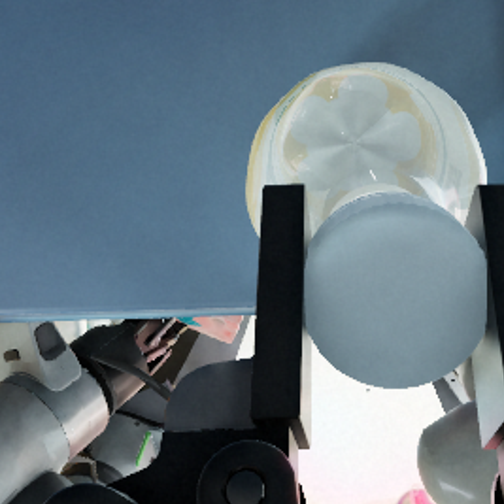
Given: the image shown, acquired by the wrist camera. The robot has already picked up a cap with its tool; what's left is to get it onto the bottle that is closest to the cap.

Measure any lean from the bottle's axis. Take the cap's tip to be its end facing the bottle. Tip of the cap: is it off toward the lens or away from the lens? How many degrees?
Away from the lens, 5°

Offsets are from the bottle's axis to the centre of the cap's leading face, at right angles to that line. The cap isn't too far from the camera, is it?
Yes, it is.

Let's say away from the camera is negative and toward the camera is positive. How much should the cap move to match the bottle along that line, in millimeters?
+2.9 mm
